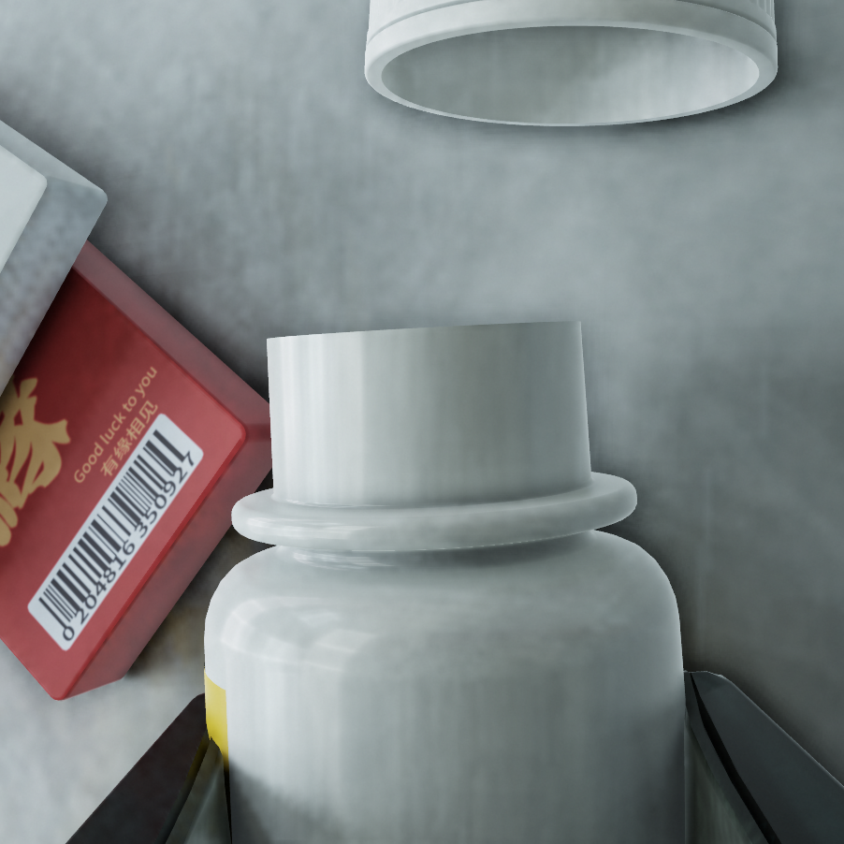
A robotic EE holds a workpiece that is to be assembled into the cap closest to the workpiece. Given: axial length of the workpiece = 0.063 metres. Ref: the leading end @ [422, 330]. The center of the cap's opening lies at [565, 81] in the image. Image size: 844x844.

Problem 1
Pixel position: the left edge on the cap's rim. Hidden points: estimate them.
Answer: [380, 80]

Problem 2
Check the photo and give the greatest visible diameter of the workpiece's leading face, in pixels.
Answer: 314

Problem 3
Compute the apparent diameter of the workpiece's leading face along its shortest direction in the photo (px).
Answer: 5

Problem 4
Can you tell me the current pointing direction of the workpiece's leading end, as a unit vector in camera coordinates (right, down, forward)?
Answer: [-0.05, -0.99, 0.09]

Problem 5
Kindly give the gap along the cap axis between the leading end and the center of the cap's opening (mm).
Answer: 20.4

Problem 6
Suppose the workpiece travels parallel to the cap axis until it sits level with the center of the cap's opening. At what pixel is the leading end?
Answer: [430, 81]

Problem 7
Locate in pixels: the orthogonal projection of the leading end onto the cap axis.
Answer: [561, 334]

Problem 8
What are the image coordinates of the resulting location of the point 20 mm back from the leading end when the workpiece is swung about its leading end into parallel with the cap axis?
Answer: [415, 588]

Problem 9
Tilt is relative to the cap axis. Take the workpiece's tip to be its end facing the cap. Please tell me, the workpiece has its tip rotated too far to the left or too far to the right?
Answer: Too far to the left.

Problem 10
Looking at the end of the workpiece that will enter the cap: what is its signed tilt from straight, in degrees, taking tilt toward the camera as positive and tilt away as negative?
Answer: 2°

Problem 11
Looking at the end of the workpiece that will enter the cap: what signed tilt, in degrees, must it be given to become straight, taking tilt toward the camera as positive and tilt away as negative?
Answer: -2°

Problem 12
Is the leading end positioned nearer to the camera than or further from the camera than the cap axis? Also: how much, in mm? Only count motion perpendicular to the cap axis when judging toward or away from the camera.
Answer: 0.1 mm further

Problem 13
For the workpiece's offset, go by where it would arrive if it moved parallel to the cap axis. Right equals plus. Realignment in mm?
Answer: 10.9 mm

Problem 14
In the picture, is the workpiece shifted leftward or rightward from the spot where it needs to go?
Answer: It's shifted leftward.
